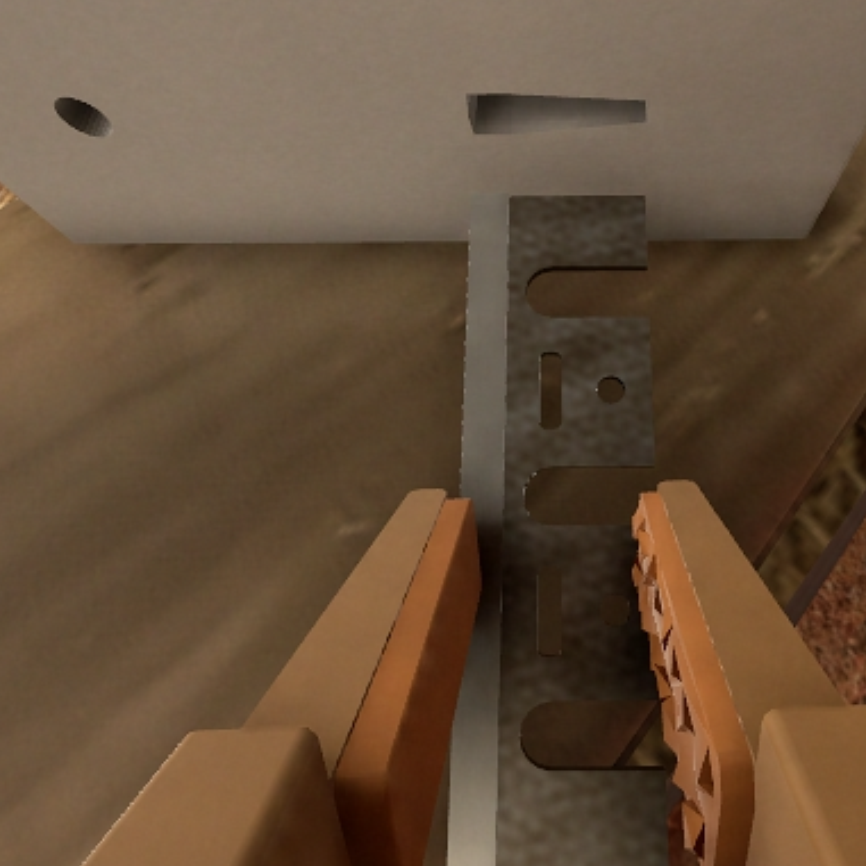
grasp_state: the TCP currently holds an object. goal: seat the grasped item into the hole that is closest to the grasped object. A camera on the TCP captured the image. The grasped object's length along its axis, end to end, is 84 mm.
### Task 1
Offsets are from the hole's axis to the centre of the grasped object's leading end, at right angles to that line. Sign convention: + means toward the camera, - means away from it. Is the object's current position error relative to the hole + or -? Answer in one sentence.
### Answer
The error is +.
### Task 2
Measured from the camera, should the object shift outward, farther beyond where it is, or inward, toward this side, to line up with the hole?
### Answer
Outward
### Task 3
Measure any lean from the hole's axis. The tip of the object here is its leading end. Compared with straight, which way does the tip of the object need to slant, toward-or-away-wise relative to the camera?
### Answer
Away from the camera
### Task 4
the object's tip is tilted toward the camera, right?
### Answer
yes
